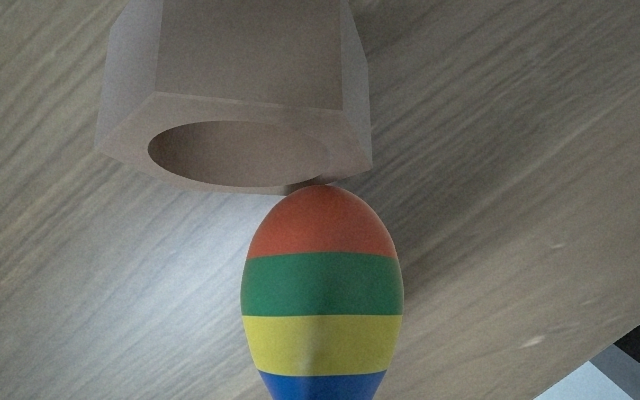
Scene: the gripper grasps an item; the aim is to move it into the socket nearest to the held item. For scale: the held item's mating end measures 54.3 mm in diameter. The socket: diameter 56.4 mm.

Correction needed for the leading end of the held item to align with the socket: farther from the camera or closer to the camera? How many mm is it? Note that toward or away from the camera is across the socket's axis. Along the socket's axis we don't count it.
closer, 26.3 mm
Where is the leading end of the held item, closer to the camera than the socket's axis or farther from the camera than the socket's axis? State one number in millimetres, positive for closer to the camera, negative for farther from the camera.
-26.3
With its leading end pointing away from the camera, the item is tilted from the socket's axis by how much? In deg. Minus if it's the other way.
+1
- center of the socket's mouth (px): [243, 160]
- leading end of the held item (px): [321, 187]
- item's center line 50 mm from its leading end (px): [322, 324]
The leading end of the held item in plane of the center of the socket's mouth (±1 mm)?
yes
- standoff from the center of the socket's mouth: 0.4 mm
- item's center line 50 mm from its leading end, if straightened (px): [323, 324]
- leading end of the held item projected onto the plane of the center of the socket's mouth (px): [321, 186]
